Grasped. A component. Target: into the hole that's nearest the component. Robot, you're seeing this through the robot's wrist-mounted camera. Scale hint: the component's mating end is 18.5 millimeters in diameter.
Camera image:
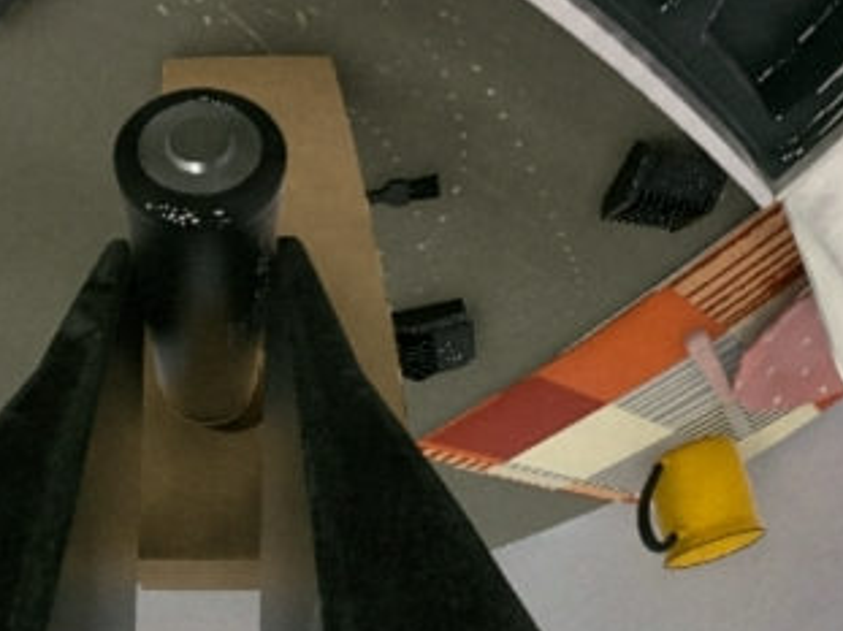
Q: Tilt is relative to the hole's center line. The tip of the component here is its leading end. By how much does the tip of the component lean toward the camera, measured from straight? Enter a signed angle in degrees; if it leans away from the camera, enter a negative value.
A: -10.4°

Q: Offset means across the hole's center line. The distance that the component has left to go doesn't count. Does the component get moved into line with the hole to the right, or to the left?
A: right

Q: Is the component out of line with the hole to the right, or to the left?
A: left

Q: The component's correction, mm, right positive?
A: 4.3 mm
